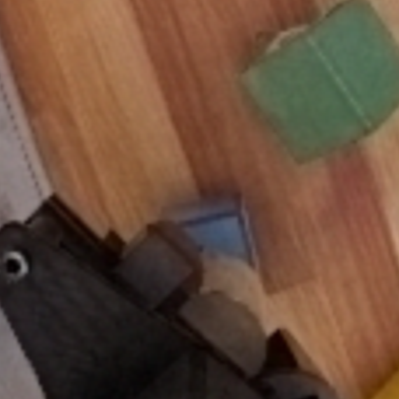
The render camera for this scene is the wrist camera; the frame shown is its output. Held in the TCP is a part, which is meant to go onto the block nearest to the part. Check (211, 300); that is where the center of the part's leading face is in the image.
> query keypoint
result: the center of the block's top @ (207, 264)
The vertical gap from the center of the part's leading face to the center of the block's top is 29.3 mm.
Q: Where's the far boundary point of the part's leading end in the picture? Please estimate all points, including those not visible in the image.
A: (207, 348)
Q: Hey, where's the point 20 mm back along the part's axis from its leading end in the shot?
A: (207, 331)
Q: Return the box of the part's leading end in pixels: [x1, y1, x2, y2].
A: [158, 250, 265, 348]
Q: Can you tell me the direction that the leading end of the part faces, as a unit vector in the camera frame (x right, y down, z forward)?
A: [0.00, -0.16, 0.99]
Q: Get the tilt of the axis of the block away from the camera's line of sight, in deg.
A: 19 degrees
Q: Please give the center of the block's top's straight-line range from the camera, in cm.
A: 21.8 cm
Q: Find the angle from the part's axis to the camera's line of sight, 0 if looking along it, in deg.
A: 23 degrees
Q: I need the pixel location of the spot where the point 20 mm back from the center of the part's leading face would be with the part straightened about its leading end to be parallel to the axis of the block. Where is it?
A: (209, 330)
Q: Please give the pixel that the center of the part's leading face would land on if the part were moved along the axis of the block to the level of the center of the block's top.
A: (214, 266)
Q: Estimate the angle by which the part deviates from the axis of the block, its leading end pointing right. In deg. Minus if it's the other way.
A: 1
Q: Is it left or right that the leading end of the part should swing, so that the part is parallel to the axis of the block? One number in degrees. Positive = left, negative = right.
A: 1
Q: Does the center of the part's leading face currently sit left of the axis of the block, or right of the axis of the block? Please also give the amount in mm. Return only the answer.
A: right, 2.2 mm
